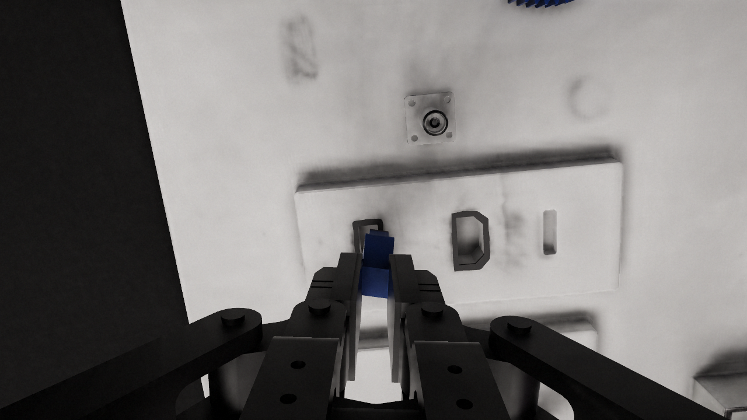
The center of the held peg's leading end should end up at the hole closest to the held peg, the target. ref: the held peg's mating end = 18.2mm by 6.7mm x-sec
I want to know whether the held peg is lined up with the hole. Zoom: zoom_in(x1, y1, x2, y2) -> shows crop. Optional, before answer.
zoom_in(320, 200, 420, 300)
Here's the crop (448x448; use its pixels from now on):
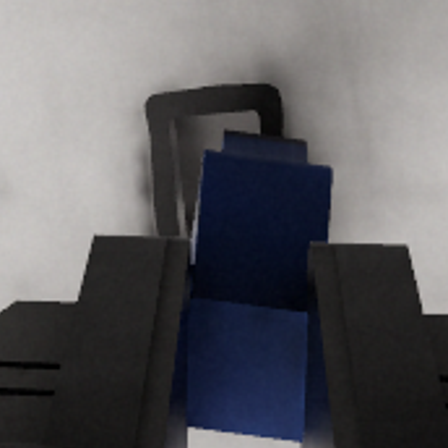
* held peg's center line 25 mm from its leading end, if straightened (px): [250, 368]
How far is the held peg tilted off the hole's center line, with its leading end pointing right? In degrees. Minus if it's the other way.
0
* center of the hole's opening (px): [224, 226]
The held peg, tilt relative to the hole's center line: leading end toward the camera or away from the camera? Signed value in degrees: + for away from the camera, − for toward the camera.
1
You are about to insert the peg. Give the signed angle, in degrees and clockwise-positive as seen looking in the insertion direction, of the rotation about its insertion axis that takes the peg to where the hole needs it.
-13°
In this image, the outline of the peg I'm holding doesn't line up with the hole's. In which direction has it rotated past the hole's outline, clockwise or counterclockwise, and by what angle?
Clockwise, 13°.
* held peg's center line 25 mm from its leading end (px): [247, 365]
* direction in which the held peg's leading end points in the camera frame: [0.01, -0.26, 0.97]
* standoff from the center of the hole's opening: 0.0038 m
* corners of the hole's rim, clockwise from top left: [165, 117], [259, 108], [280, 331], [189, 339]
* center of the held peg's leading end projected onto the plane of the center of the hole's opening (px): [249, 226]
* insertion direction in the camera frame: [0.00, -0.27, 0.96]
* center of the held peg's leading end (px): [249, 242]
